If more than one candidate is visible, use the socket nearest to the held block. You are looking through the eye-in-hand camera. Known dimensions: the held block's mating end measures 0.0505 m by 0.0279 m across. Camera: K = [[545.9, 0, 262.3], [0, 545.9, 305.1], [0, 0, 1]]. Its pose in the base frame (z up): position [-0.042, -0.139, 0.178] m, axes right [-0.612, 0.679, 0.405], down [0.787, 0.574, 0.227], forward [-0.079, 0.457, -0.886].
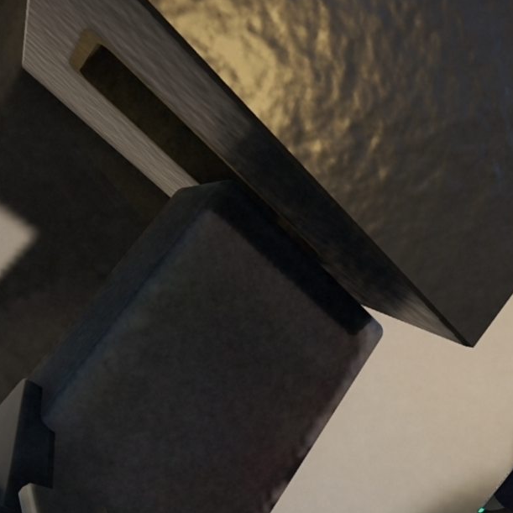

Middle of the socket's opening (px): (198, 163)
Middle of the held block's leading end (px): (285, 255)
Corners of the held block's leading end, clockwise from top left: (181, 183), (234, 173), (390, 329), (320, 311)
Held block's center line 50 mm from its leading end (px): (148, 448)
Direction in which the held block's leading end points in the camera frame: [0.57, -0.80, 0.19]
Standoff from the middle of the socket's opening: 2.1 mm
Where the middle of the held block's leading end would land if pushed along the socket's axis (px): (291, 248)
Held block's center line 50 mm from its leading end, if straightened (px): (143, 438)

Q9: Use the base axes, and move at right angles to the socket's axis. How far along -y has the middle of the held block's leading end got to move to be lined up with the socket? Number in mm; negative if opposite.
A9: 27.2

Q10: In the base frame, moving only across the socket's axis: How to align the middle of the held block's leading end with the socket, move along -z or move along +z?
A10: -z

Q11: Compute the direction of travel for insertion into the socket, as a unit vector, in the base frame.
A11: [-1.00, 0.00, 0.00]

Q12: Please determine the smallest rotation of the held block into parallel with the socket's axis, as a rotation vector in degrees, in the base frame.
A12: [0, 7, 1]

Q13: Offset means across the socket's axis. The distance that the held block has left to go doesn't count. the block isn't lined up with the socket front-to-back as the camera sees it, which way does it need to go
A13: forward, toward the camera

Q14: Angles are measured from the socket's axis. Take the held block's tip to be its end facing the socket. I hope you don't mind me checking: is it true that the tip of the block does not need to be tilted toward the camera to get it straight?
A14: No

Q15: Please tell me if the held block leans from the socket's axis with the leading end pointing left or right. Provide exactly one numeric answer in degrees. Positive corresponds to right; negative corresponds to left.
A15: -2

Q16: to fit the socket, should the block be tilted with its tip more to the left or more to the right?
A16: right

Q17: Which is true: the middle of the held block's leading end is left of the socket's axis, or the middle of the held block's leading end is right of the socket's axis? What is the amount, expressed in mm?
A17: Right, 26.3 mm

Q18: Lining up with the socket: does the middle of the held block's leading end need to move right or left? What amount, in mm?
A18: Left, 26.3 mm
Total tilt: 7°
